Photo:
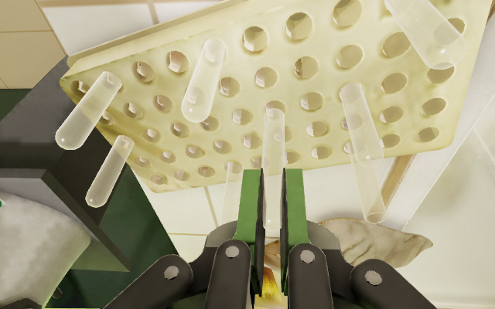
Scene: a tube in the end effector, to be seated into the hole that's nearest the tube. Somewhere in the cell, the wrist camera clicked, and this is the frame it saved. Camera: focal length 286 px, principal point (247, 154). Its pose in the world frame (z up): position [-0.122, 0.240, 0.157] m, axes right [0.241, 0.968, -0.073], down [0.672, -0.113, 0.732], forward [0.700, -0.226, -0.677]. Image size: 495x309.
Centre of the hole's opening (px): (275, 109)
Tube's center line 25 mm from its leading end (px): (273, 146)
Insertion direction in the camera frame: [0.07, -0.73, 0.68]
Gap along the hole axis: 3 mm
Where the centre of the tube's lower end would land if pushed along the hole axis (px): (274, 111)
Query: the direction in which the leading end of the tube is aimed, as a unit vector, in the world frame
[-0.01, 0.00, -1.00]
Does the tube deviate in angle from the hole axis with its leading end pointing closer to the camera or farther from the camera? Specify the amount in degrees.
0°
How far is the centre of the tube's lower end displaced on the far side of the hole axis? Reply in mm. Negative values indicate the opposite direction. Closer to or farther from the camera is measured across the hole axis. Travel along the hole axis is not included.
2
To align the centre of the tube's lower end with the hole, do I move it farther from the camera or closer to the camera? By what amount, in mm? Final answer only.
2 mm closer
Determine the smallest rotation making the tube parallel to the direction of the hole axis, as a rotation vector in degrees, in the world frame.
[0, 0, 0]
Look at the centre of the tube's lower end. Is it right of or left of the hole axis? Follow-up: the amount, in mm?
0 mm
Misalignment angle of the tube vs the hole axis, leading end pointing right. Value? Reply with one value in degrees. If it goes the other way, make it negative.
0
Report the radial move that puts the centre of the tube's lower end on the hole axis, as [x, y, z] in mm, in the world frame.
[-1.8, 0.8, 0.0]
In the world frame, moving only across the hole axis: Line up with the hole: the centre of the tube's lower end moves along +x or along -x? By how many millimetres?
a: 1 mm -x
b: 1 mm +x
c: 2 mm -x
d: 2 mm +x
c
